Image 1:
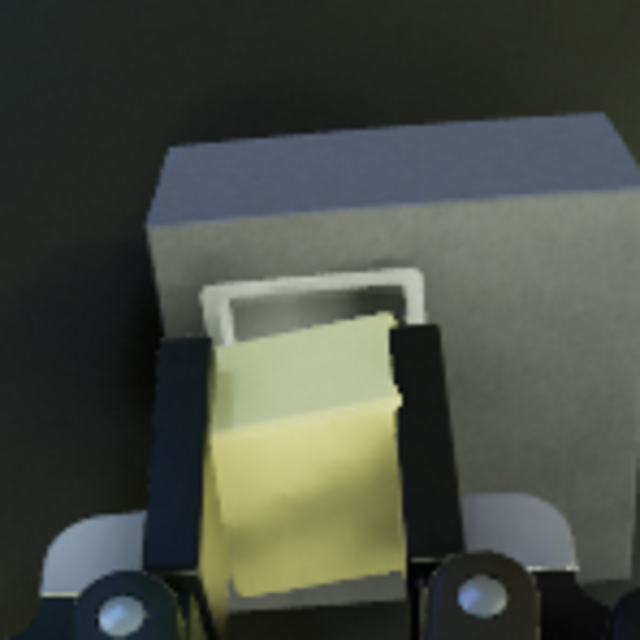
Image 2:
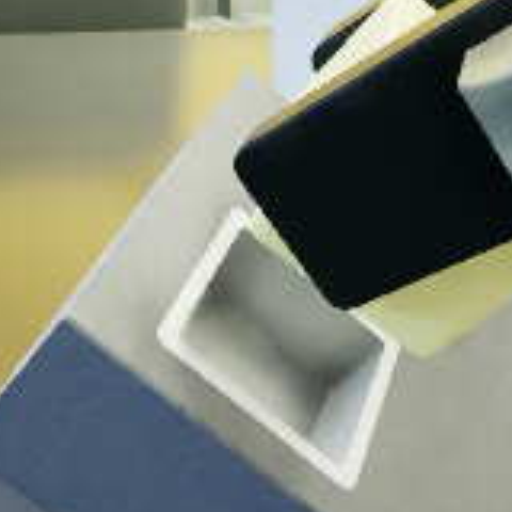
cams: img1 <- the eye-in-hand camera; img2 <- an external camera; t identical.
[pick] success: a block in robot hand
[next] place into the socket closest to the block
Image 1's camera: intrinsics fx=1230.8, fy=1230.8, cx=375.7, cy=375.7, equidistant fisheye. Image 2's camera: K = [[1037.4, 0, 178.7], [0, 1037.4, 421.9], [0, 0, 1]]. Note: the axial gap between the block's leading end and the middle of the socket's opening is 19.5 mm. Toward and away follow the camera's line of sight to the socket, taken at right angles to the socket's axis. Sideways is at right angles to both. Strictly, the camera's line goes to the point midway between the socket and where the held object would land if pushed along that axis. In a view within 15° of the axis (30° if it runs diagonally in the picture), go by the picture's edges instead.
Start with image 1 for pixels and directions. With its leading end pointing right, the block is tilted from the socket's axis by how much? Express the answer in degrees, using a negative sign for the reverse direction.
0.3

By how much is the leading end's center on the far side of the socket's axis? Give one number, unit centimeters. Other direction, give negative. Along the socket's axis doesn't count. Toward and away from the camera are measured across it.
-0.53

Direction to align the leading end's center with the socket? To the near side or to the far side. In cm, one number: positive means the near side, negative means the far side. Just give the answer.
-0.53

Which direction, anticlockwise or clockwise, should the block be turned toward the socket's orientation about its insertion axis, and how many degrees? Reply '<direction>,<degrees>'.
clockwise,8.0

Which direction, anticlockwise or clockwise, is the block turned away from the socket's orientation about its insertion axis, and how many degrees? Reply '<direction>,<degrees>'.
anticlockwise,8.0

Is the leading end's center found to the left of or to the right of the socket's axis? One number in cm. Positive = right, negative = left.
-0.07
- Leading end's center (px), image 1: (315, 409)
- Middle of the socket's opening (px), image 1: (320, 369)
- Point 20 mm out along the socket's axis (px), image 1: (320, 442)
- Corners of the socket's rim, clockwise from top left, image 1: (217, 298), (406, 282), (416, 436), (240, 450)
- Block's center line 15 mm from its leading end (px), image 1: (314, 474)
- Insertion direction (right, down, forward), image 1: [-0.04, -0.52, 0.85]
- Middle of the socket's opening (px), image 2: (290, 340)
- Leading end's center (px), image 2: (351, 230)
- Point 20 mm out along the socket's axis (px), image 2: (386, 254)
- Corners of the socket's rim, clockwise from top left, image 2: (243, 223), (386, 342), (342, 470), (175, 337)
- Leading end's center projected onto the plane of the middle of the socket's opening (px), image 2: (259, 317)
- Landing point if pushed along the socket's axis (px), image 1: (315, 340)
